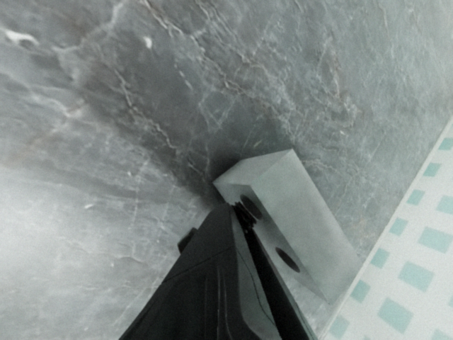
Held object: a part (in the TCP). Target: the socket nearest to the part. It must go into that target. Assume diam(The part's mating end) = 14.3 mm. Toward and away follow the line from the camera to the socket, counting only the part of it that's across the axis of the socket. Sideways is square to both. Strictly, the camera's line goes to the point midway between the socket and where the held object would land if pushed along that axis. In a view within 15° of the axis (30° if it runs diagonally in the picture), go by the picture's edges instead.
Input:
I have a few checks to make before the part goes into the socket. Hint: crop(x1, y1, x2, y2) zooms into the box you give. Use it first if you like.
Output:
crop(190, 140, 290, 240)
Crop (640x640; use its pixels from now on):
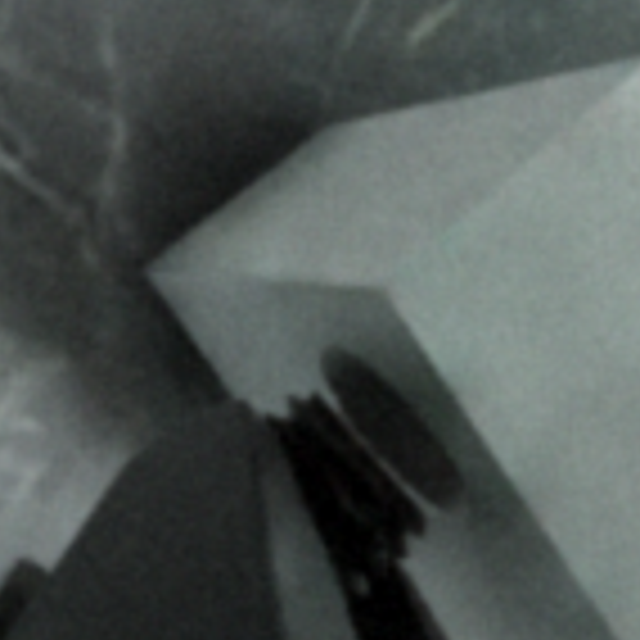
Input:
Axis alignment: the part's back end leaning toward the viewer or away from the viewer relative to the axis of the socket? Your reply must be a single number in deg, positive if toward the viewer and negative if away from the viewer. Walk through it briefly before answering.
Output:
If it were straight, the part would be seen about 76° from end-on
It's seen about 91° from end-on
Its back end leans 91 - 76 = 15° away from the viewer, so its leading end points toward the viewer
Answer: -15
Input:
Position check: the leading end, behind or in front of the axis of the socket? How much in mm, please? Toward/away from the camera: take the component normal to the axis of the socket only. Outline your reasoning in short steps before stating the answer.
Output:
Leading end at [373, 454], socket at [391, 430]
Gap along the axis ≈ 2.8 mm
Pushed straight in, it lands at [401, 429]
Its miss has a component of 8.4 px toward the viewer
Scale that way ≈ 3.71 px/mm
Offset = 8.4 / 3.71 = 2.3 mm
Answer: In front, 2.3 mm
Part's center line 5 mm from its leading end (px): [321, 500]
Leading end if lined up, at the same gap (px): [363, 454]
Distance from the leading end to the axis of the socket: 2.3 mm
